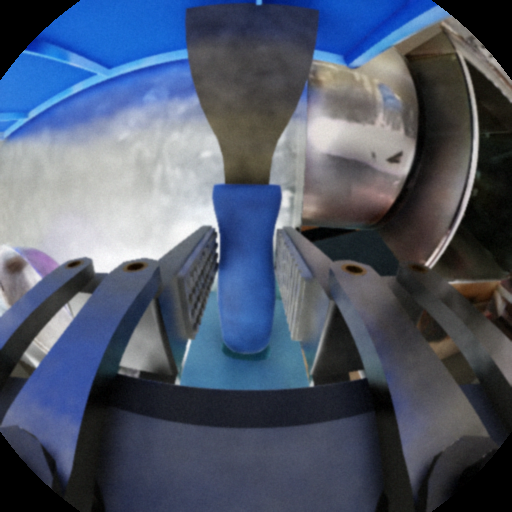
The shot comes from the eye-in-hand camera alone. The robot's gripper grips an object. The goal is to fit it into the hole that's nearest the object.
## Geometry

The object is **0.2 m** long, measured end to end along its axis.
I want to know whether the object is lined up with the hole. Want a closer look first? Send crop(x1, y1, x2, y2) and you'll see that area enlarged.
crop(140, 200, 350, 410)
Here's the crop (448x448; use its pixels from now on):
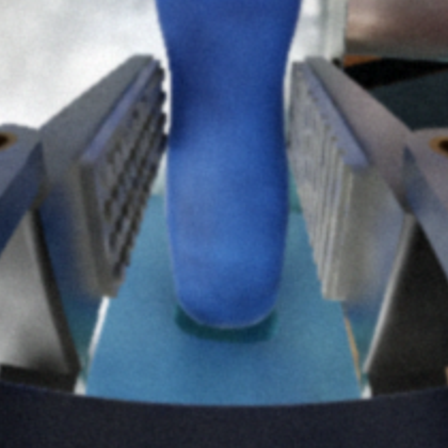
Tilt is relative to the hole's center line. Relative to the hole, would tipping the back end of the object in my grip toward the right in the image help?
Yes
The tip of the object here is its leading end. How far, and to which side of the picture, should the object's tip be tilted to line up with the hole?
8° to the left
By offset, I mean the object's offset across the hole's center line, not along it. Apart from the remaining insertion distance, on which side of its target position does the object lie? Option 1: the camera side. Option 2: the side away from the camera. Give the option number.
1
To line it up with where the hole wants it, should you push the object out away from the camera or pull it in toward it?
Push out
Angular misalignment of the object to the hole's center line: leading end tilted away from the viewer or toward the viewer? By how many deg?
Away, 2°
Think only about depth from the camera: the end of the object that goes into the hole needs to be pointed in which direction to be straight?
Toward the camera
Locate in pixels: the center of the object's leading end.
(227, 318)
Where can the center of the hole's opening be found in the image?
(226, 317)
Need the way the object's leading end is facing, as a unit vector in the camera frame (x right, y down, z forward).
[-0.02, 0.90, 0.44]
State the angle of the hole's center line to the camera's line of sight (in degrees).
40°
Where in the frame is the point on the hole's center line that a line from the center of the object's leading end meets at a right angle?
(227, 314)
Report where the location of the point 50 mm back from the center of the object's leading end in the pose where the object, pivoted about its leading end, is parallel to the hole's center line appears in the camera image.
(254, 193)
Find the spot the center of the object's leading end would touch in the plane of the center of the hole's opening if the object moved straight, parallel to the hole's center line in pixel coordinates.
(227, 321)
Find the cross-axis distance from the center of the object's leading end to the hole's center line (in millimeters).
1.9 mm
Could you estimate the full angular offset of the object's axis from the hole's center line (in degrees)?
8°
